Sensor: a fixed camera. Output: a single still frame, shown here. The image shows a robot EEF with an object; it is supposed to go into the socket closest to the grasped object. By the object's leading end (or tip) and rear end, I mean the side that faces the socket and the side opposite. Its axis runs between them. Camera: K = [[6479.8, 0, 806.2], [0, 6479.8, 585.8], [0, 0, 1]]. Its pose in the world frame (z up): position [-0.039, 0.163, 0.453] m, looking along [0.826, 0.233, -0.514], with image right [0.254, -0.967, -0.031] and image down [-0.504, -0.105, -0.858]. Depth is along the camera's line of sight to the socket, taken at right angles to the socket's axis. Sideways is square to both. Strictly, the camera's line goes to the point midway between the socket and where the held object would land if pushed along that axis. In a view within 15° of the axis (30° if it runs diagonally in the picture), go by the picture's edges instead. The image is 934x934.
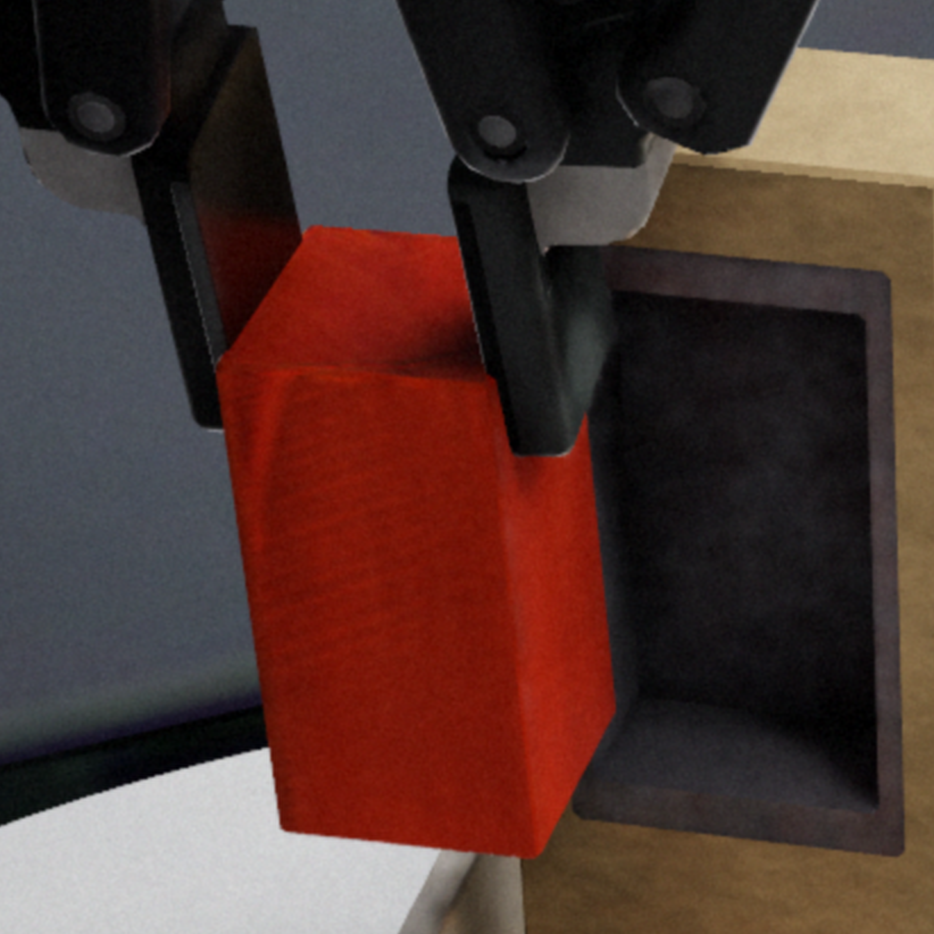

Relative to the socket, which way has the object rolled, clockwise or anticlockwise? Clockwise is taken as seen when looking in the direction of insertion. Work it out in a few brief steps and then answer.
Across its leading end, its midline runs from (335, 457) to (596, 480)
Matched to the socket, that would run from (335, 454) to (597, 484)
So it's rolled about 2° anticlockwise
Final answer: anticlockwise
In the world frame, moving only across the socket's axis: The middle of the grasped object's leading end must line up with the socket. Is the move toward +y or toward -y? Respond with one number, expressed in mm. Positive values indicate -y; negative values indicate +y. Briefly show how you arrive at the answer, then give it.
Move to the right ≈ 27.7 mm, along [0.00, -0.88, -0.47]
Move further from the camera ≈ -4.9 mm, along [0.00, 0.47, -0.88]
y: 27.7 × -0.88 + -4.9 × 0.47 = -26.7 mm
Final answer: 26.7
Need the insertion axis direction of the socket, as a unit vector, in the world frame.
[1.00, 0.00, 0.00]
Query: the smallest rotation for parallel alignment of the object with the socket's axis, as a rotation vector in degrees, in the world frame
[0, 3, 1]
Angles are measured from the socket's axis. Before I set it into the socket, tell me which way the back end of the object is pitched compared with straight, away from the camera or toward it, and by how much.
Away from the camera by 3°
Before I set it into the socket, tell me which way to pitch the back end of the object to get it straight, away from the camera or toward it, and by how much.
Toward the camera by 3°
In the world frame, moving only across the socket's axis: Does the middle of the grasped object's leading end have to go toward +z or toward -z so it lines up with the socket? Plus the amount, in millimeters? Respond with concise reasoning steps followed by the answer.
Move to the right ≈ 27.7 mm, along [0.00, -0.88, -0.47]
Move further from the camera ≈ -4.9 mm, along [0.00, 0.47, -0.88]
z: 27.7 × -0.47 + -4.9 × -0.88 = -8.7 mm
Final answer: 8.7 mm -z
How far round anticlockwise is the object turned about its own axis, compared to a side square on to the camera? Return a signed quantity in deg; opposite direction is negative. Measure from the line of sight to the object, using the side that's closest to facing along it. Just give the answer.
31
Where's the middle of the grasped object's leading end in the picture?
(465, 469)
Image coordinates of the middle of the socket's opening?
(724, 554)
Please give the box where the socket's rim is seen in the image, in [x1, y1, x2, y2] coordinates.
[564, 284, 879, 814]
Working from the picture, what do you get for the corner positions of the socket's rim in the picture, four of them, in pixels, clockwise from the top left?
(564, 284), (865, 314), (879, 814), (591, 780)
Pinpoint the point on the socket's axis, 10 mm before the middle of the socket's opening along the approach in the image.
(698, 602)
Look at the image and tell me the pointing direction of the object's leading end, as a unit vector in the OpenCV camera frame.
[0.26, -0.54, 0.80]
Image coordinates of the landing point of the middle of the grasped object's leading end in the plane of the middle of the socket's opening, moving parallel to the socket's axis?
(473, 456)
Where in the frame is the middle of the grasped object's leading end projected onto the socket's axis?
(717, 567)
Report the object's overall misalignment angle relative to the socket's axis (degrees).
3
